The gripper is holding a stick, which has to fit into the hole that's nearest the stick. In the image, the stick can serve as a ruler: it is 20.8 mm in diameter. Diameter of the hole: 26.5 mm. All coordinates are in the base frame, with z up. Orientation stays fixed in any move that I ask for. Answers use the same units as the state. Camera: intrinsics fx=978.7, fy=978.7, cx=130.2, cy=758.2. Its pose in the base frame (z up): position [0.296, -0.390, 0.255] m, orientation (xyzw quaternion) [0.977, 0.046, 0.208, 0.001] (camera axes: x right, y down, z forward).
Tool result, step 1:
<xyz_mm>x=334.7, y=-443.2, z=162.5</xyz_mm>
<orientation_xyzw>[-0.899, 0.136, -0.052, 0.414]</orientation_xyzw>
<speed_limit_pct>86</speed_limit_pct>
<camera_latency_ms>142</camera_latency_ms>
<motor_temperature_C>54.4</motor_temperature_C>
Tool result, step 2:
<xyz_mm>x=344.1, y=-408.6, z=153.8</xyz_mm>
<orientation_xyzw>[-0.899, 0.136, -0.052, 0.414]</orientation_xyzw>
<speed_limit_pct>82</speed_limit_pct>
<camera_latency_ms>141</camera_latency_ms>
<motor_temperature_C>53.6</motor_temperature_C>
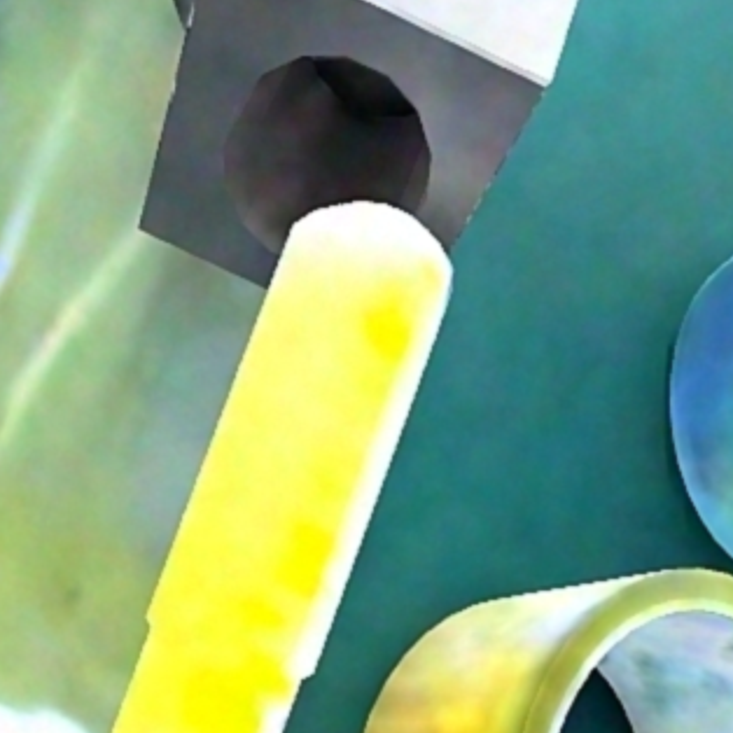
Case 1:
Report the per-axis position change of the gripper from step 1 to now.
x=9.4, y=34.6, z=-8.7
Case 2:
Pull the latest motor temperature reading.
53.6 C
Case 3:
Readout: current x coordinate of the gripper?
344.1
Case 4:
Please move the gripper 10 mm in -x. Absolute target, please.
x=334.1, y=-408.6, z=153.8
